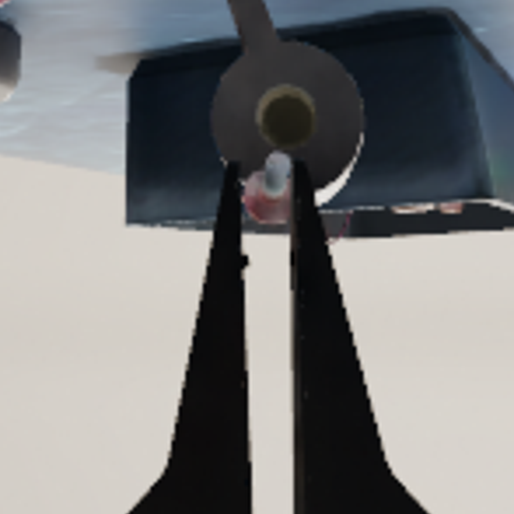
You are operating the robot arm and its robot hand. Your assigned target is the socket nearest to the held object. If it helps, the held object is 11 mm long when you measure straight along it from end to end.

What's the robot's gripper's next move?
Swing the held object's tail end 8° to the left and 18° toward the bottom of the picture, pivoting on its leading end. Move the held object 2 mm to the right and 9 mm toward the top of the picture. Then guide it straight in.
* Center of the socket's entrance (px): [287, 117]
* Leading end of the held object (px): [268, 202]
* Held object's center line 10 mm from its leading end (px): [277, 166]
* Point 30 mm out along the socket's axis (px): [279, 77]
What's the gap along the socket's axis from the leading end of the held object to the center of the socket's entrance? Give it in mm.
Unclear from nearly end-on: roughly 0 to 11 mm. A look from the side would settle it.
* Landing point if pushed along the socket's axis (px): [269, 203]
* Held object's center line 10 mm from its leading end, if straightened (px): [265, 197]
